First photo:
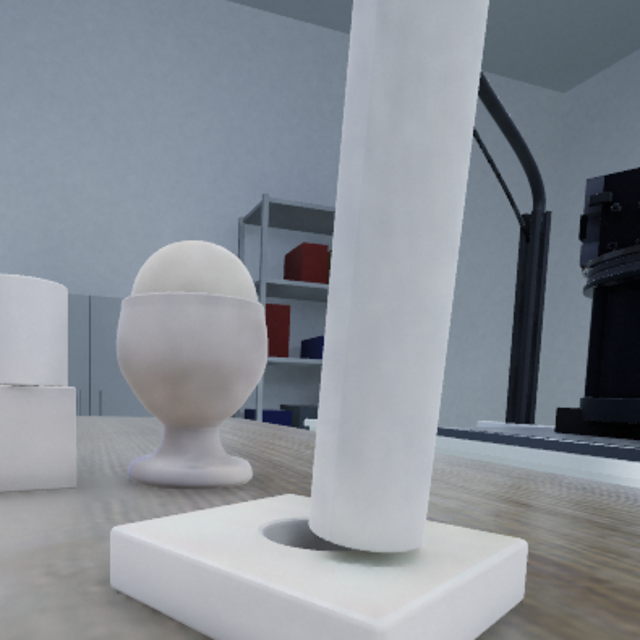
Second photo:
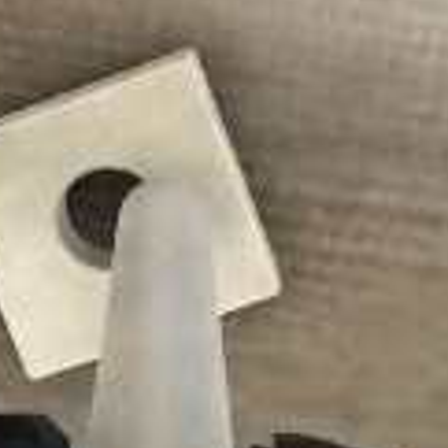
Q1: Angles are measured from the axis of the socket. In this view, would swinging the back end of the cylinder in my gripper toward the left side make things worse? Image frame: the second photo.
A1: No
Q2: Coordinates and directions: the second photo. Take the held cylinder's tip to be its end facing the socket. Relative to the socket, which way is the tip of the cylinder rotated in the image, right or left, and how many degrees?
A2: Left, 4 degrees
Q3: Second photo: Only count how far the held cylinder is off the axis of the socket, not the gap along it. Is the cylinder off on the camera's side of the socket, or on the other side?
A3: the camera's side
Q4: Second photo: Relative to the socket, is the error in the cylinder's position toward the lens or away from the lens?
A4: Toward the lens
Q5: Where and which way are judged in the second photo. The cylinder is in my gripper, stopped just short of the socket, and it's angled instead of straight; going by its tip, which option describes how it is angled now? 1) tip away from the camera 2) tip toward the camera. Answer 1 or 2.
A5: 1
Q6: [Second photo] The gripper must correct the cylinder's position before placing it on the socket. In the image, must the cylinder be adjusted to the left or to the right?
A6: To the left
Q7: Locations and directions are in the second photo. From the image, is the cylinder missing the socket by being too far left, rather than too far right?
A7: No
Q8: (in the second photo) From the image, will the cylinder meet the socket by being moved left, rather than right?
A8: Yes
